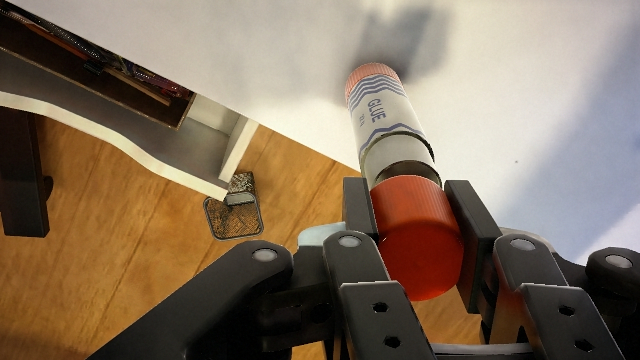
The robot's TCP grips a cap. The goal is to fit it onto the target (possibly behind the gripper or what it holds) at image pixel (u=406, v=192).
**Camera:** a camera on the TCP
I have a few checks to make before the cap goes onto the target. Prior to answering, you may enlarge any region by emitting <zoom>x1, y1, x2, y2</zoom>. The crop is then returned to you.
<zoom>320, 130, 490, 300</zoom>
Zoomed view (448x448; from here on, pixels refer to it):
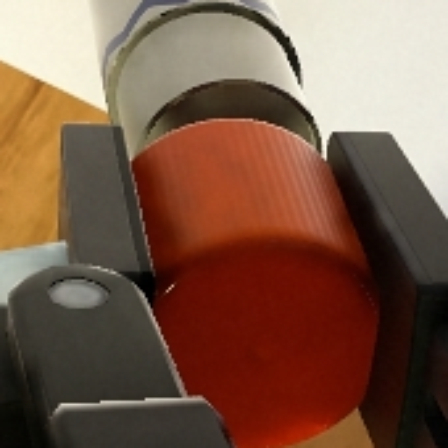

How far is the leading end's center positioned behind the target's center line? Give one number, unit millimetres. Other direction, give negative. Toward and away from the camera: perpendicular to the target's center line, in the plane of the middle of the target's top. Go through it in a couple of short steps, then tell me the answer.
Leading end at (222, 223), target at (227, 163)
Gap along the axis ≈ 16.2 mm
Pushed straight on, it lands at (200, 152)
Its miss has a component of 19.2 px toward the viewer
Scale that way ≈ 6.95 px/mm
Offset = 19.2 / 6.95 = 2.8 mm
Final answer: -2.8
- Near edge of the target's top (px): (202, 83)
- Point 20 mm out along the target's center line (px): (257, 253)
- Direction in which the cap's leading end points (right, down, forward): [-0.01, -0.47, 0.88]
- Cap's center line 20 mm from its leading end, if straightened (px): (254, 328)
